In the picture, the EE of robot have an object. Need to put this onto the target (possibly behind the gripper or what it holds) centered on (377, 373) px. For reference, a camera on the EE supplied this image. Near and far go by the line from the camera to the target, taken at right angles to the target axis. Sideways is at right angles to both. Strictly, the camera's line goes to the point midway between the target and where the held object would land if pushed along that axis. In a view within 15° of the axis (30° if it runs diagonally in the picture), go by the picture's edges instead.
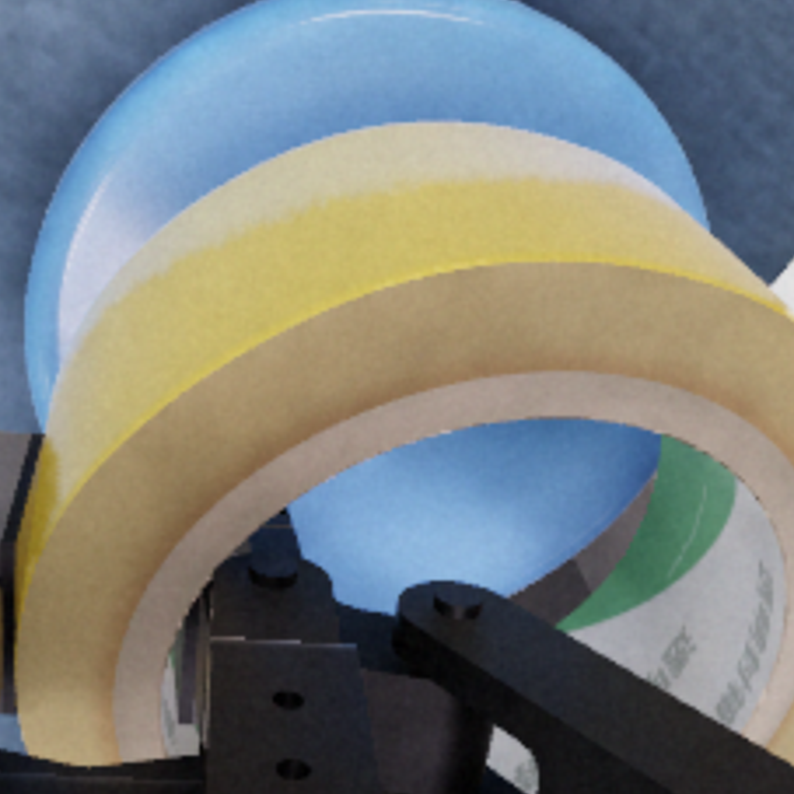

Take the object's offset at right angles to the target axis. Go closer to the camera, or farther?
Closer.
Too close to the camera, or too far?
Too far.
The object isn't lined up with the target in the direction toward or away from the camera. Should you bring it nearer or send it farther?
Nearer
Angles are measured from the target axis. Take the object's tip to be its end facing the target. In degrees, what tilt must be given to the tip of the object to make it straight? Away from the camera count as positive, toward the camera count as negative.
+3°
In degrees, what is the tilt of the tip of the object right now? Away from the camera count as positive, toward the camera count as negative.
-3°
